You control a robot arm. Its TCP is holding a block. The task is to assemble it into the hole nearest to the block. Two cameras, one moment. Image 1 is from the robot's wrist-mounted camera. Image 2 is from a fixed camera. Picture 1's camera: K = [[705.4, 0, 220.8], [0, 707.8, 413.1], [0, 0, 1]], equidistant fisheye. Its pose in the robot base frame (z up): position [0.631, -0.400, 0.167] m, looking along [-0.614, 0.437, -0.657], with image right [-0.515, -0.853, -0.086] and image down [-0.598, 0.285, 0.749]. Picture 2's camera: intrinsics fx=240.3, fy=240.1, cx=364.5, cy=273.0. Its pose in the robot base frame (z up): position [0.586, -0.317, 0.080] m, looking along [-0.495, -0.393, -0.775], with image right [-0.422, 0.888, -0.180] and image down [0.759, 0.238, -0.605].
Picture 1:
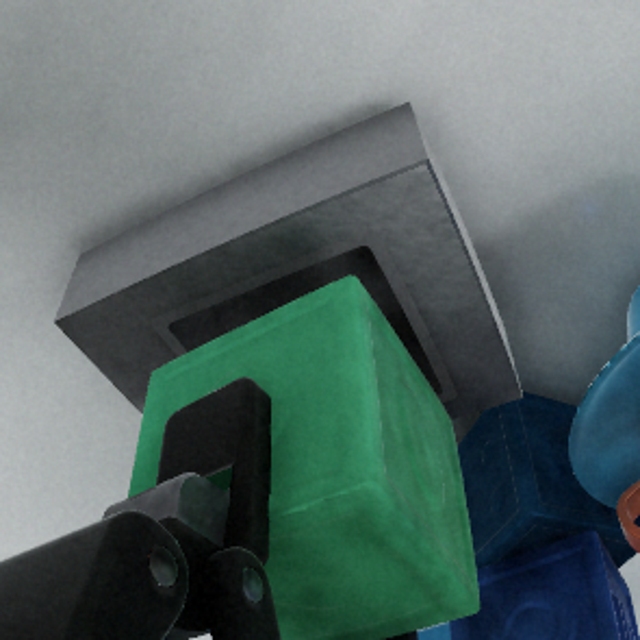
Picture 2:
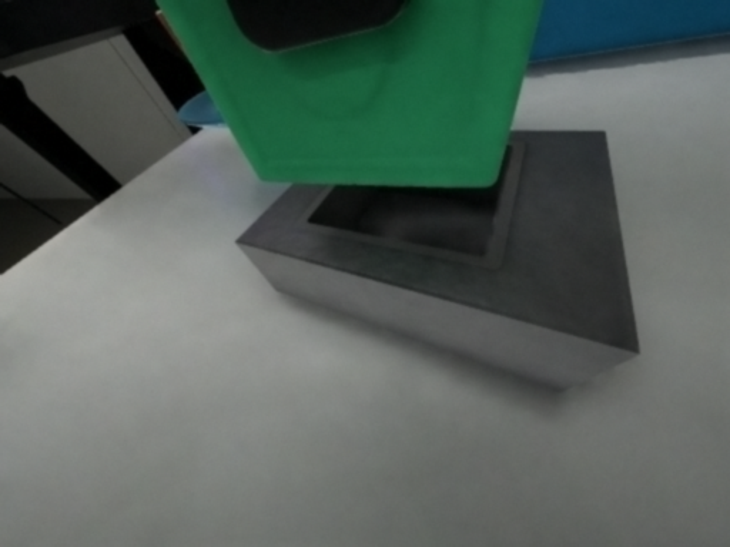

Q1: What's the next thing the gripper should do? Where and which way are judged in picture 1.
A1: Turn the block 4° clockwise, as seen from its back end. Move the block 1 mm to the right and 9 mm further from the camera. Then push it straight in.
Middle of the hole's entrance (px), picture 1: [311, 360]
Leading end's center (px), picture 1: [307, 394]
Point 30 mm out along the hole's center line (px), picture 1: [311, 448]
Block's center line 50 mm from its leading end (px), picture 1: [310, 582]
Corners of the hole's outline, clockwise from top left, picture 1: [164, 325], [368, 243], [445, 394], [267, 449]
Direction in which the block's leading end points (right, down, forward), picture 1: [0.06, -0.74, 0.66]
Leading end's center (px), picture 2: [390, 130]
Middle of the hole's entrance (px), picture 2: [413, 182]
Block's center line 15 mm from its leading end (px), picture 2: [382, 59]
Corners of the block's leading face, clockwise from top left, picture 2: [258, 184], [342, 102], [507, 83], [495, 192]
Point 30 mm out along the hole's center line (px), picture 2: [410, 75]
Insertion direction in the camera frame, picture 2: [0.18, 0.61, 0.78]
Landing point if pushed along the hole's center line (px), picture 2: [396, 195]
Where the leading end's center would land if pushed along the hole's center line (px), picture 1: [307, 335]
